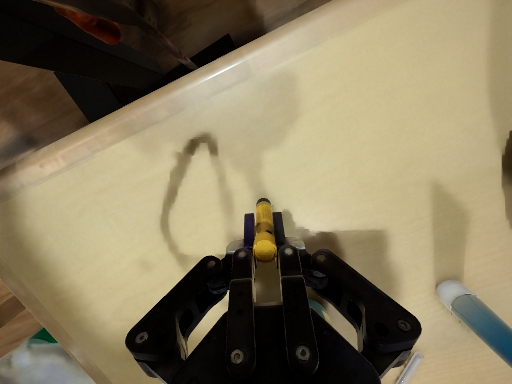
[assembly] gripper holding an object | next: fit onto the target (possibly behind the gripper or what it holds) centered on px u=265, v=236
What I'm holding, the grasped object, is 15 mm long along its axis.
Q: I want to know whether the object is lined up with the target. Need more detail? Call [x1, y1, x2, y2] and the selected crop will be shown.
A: [210, 190, 310, 290]
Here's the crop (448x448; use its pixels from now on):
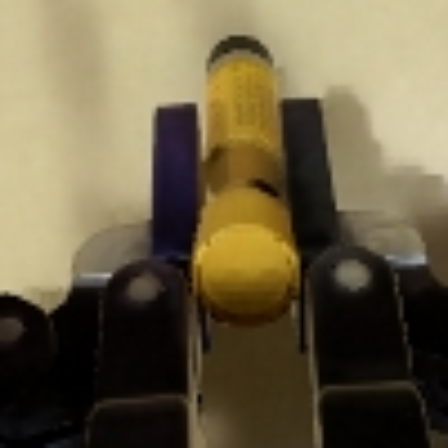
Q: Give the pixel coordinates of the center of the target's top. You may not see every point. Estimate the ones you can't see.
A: x=248, y=209
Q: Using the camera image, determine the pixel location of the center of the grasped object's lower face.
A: x=244, y=235
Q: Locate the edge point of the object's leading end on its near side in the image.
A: x=242, y=187
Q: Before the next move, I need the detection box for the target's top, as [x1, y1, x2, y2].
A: [213, 178, 283, 240]
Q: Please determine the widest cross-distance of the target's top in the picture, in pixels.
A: 70
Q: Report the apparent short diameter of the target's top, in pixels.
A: 62
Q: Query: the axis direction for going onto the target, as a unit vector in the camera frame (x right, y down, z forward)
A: [0.01, -0.31, 0.95]
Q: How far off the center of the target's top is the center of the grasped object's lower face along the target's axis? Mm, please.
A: 14 mm
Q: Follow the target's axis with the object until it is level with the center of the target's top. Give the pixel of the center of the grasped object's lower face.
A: x=242, y=193
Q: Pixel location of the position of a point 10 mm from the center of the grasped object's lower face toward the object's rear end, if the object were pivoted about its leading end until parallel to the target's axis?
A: x=246, y=271
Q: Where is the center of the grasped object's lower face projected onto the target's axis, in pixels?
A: x=251, y=253
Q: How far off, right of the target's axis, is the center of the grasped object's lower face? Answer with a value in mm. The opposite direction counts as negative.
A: -1
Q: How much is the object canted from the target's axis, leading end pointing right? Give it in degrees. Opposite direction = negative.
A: 0
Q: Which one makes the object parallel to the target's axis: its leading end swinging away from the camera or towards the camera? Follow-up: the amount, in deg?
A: 9 degrees towards
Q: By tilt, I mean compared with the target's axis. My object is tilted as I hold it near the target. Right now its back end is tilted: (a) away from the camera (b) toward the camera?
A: b
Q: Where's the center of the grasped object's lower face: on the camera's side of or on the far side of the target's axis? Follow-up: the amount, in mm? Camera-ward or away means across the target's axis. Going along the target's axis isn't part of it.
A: 3 mm to the camera's side
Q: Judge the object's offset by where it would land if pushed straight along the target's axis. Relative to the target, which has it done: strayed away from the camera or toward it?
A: toward
